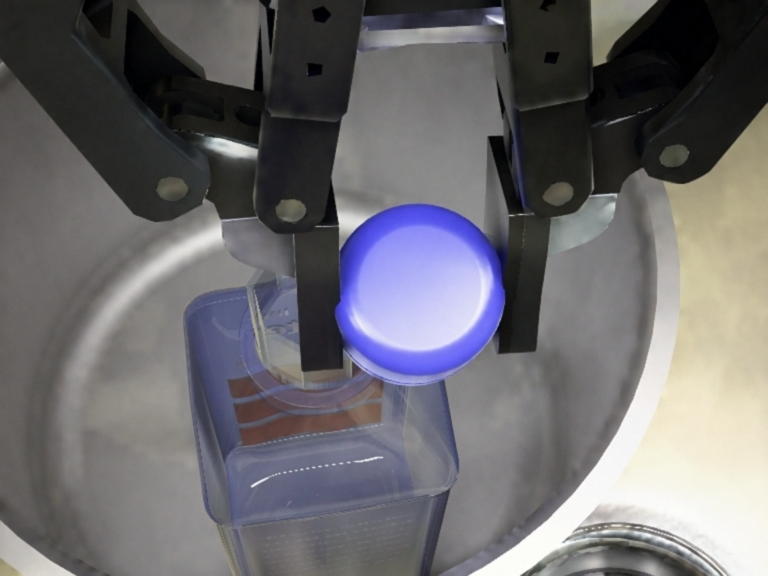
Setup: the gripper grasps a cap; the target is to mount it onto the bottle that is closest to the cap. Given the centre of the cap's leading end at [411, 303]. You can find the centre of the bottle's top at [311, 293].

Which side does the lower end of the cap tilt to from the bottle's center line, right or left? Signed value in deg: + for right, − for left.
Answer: -1

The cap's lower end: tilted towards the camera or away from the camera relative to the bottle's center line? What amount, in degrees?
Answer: Away, 17 degrees

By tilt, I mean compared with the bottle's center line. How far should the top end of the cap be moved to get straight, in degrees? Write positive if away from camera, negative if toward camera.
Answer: +17°

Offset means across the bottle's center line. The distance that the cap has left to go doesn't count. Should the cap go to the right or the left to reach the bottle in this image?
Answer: The left

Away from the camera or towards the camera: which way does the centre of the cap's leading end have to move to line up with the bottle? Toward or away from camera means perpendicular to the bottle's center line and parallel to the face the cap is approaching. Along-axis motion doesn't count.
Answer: Away

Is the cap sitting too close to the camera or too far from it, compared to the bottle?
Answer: Too close
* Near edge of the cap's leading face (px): [409, 385]
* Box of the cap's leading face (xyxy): [329, 223, 492, 385]
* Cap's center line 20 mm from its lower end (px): [418, 288]
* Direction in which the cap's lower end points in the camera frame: [-0.05, 0.14, 0.99]
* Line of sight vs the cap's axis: 8 degrees
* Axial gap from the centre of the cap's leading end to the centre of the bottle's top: 8 mm
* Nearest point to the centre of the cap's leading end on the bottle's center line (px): [310, 276]
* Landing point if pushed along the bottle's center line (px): [409, 319]
